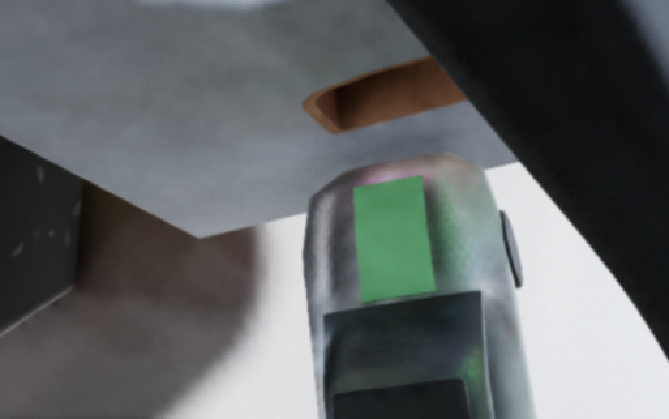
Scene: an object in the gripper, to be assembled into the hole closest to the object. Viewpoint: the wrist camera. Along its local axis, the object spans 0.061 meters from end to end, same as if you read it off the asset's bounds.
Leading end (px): (394, 165)
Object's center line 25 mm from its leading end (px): (422, 374)
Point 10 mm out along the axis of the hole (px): (446, 166)
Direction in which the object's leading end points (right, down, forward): [-0.08, -0.89, 0.45]
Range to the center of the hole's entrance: 9.2 cm
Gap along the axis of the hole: 4.8 mm
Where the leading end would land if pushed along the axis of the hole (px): (387, 130)
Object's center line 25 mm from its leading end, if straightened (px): (435, 373)

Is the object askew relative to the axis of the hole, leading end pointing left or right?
Right

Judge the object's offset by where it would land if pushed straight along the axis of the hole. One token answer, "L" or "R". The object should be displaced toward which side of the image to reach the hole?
R

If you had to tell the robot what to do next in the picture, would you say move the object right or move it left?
I'd say move it right.

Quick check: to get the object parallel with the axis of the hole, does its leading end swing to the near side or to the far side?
Near side

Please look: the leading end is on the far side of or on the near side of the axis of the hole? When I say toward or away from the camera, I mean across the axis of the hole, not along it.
Far side

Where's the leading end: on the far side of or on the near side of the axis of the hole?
Far side
